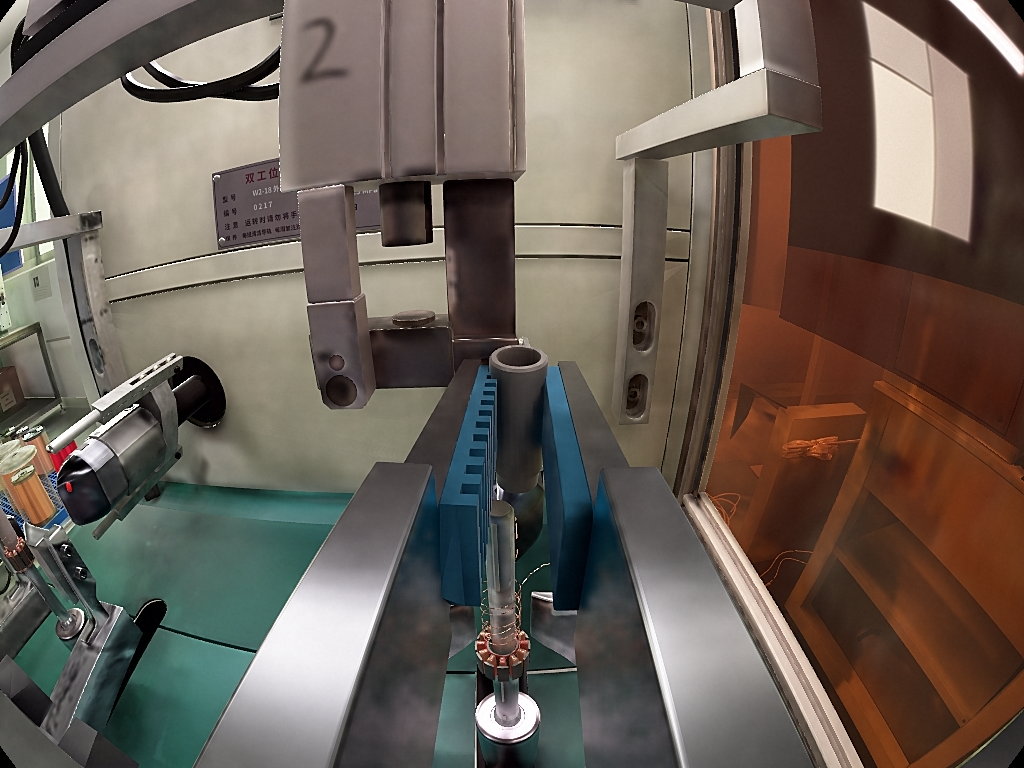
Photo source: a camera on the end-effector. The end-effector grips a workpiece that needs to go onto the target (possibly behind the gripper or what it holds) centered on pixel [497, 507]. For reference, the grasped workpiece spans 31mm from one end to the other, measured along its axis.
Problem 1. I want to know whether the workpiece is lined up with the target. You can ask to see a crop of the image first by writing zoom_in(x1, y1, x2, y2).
zoom_in(440, 330, 670, 560)
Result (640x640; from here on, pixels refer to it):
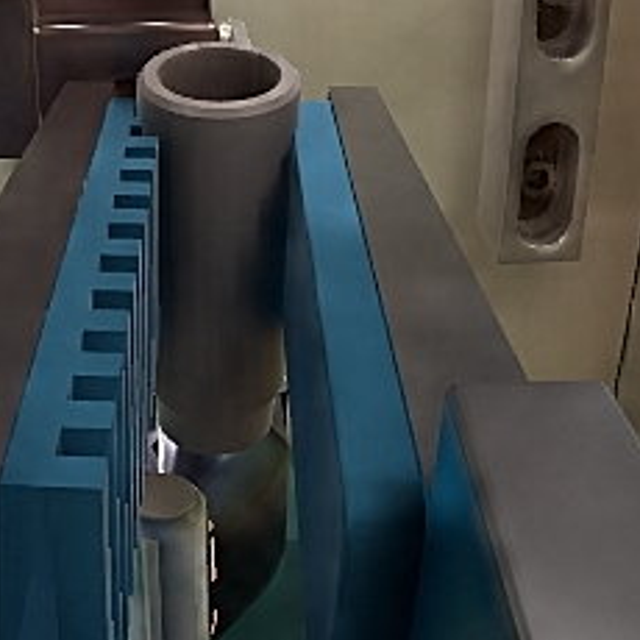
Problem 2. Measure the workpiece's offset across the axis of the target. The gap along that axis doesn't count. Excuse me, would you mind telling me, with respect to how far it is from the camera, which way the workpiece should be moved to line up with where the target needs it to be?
Nearer the camera
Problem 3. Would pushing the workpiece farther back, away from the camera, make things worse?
Yes
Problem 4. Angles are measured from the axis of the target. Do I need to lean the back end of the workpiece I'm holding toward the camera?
No.
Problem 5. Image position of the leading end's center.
(215, 416)
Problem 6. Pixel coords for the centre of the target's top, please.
(161, 494)
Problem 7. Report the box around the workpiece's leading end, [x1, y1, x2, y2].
[157, 379, 272, 456]
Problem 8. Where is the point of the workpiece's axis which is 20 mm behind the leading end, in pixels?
(217, 206)
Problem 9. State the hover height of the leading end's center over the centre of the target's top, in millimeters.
7 mm
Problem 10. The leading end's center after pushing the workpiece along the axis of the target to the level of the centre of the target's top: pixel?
(215, 482)
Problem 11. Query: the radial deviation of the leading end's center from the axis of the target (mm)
5 mm
